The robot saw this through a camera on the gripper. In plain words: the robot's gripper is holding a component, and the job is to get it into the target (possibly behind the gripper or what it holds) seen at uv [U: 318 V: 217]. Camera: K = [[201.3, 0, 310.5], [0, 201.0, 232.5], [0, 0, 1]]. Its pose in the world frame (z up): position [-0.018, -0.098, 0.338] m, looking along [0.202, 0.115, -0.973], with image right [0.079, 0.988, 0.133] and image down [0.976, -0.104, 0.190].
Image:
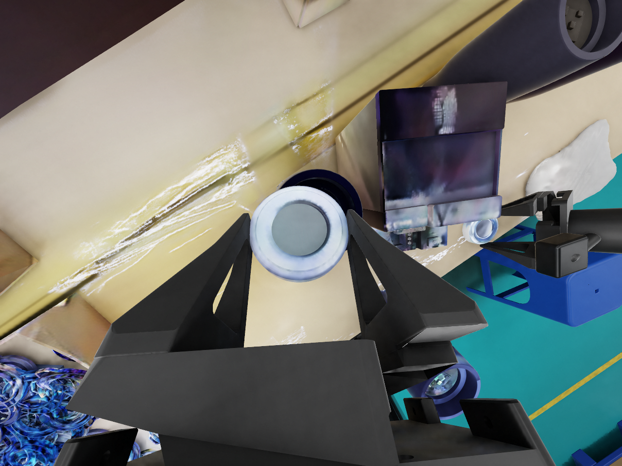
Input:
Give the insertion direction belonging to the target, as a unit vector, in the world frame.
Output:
[0.00, 0.00, -1.00]
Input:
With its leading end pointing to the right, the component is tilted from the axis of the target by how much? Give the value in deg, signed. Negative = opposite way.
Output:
4
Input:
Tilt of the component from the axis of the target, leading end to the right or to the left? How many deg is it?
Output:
Right, 4°
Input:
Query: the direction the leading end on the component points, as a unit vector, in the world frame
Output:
[0.50, 0.03, -0.86]
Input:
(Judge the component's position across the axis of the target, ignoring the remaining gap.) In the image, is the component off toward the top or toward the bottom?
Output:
Bottom
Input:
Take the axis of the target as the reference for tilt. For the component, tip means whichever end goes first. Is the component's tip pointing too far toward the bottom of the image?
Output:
Yes
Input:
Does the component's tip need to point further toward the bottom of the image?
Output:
No
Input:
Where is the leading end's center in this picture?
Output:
(299, 236)
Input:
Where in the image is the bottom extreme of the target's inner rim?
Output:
(317, 255)
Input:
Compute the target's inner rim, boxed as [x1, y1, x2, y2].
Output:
[279, 177, 355, 254]
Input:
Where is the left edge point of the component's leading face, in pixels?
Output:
(253, 238)
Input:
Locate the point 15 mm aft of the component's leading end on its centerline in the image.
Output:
(299, 228)
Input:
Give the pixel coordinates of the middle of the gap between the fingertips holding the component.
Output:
(299, 218)
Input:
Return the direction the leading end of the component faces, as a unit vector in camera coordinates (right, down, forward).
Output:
[-0.05, 0.32, 0.95]
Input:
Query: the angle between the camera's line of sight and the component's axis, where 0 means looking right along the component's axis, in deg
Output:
18°
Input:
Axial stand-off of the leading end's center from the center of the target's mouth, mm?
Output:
Hard to tell from nearly end-on: roughly 16 to 33 mm. A side view would settle it.
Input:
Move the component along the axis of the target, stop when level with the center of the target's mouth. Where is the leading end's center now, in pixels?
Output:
(296, 228)
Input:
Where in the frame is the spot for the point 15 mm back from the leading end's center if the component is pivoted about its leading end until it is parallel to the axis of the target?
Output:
(301, 241)
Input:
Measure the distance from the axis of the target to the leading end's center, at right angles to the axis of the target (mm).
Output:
19.2 mm
